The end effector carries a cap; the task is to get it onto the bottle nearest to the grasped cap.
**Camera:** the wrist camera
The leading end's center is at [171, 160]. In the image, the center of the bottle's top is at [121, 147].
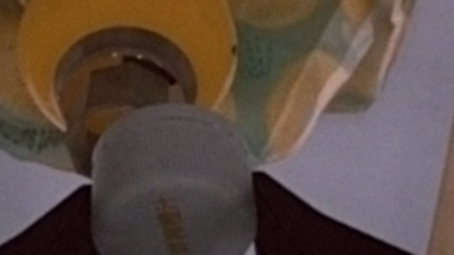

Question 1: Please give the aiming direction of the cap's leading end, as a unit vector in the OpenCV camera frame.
[-0.06, -0.62, 0.78]
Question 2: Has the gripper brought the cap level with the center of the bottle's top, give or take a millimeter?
no
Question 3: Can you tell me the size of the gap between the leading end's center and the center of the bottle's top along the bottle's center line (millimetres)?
16.0 mm
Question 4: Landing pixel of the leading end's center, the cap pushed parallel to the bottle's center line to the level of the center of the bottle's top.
[170, 115]
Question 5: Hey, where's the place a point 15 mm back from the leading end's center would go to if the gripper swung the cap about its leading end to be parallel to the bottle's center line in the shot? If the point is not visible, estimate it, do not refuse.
[172, 212]
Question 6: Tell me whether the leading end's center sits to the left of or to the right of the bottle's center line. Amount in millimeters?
right, 10.6 mm
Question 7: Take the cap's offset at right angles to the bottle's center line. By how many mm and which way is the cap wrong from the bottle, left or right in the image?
10.6 mm right
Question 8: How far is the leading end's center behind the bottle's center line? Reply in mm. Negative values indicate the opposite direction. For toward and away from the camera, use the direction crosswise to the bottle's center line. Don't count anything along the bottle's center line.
-9.1
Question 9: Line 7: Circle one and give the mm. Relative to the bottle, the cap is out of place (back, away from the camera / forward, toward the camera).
Forward, toward the camera, 9.1 mm
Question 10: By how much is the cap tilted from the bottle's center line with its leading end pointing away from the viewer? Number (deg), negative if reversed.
-7
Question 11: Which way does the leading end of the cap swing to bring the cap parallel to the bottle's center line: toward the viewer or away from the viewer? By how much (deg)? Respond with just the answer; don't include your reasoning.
away, 7°
